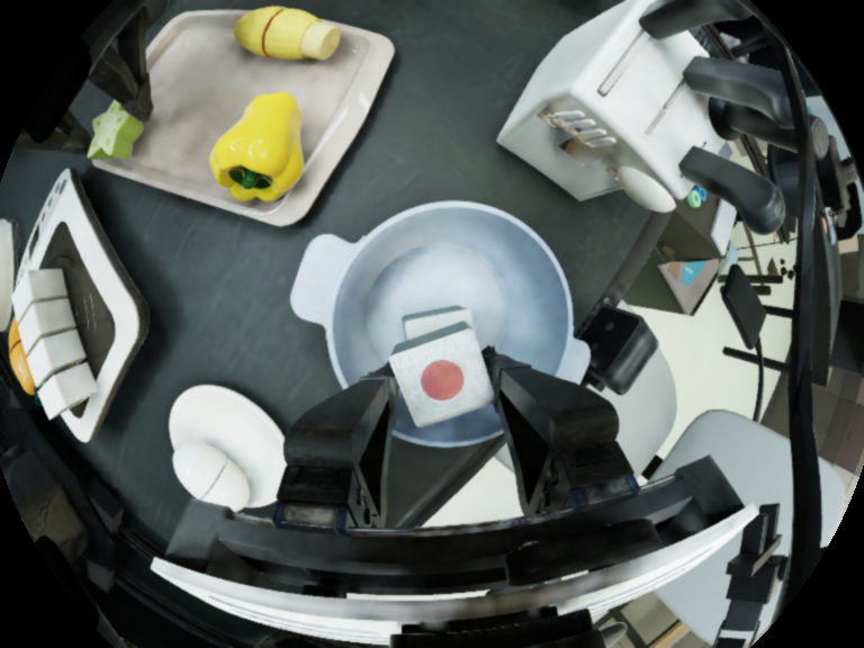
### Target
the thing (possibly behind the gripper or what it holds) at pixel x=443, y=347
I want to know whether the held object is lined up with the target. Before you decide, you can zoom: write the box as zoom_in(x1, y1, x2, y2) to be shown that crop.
zoom_in(340, 270, 510, 440)
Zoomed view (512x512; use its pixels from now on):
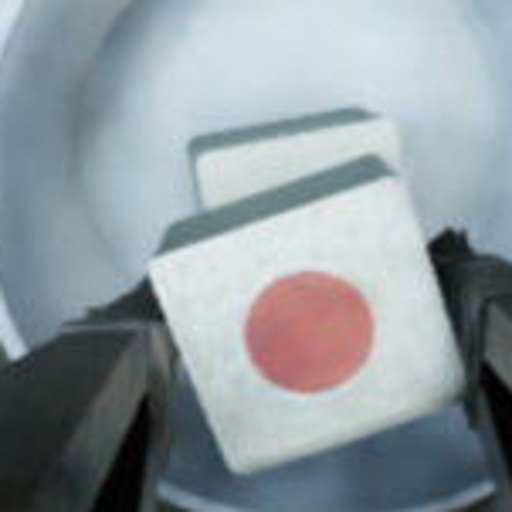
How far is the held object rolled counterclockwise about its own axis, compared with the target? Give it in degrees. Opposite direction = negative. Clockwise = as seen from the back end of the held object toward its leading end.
10
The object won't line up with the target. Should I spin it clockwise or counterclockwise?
Spin it 10° clockwise.
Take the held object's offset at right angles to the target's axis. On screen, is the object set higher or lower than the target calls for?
lower
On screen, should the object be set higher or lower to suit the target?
higher
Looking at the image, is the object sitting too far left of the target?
Yes
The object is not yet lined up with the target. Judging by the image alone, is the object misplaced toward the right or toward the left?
Toward the left
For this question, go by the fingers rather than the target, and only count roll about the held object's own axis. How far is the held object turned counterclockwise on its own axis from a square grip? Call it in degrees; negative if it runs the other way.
16
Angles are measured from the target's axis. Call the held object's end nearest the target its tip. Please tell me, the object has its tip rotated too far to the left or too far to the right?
Too far to the right.
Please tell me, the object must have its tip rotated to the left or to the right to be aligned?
To the left.
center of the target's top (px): (312, 232)
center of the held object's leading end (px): (306, 289)
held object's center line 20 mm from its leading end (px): (313, 330)
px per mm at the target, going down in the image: 5.4
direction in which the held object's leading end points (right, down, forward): [-0.02, -0.16, 0.99]
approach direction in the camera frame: [-0.17, -0.16, 0.97]
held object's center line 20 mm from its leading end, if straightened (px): (334, 328)
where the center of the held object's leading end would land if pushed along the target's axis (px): (287, 262)
